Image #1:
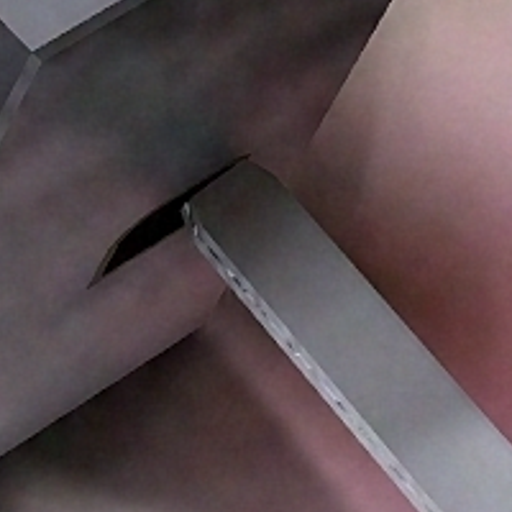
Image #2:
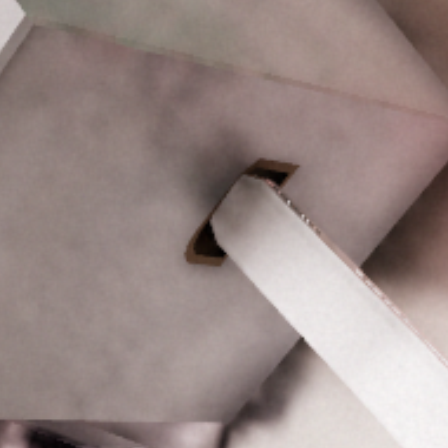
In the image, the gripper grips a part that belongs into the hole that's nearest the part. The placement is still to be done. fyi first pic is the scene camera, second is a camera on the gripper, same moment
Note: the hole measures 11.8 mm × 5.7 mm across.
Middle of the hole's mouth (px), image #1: [171, 217]
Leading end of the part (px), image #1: [213, 182]
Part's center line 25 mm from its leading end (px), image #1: [460, 458]
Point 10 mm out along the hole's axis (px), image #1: [271, 319]
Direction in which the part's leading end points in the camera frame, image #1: [-0.67, -0.74, 0.10]
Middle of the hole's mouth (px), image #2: [236, 213]
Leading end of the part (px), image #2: [230, 198]
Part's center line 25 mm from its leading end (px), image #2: [398, 374]
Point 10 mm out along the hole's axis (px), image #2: [287, 285]
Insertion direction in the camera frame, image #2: [-0.53, -0.74, 0.41]
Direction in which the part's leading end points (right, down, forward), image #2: [-0.65, -0.69, 0.31]
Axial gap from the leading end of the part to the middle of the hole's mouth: 0.5 mm
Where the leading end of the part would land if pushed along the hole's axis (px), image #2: [227, 194]
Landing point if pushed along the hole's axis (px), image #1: [207, 177]
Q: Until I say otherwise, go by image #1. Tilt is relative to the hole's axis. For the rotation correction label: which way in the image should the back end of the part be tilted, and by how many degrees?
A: Right, 3°
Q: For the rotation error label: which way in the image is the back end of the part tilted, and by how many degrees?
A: Left, 3°
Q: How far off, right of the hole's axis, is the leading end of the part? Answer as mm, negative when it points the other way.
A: 3.7
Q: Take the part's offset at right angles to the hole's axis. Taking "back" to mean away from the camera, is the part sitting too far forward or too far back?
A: too far forward
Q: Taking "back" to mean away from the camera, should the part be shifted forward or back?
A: back
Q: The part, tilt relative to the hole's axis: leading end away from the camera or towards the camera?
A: Towards
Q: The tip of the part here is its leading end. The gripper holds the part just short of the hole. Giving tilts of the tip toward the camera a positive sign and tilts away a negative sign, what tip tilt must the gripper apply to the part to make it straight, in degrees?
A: -9°
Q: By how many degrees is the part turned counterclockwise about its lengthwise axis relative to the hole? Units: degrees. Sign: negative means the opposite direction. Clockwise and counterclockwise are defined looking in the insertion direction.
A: -1
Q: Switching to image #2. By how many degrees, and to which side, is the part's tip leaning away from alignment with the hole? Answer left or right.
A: 8 degrees, left
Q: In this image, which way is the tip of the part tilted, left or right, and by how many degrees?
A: Left, 8 degrees
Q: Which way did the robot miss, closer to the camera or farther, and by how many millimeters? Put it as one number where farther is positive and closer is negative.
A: -3.7 mm
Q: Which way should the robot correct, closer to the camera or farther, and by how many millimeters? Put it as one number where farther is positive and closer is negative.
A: +3.7 mm
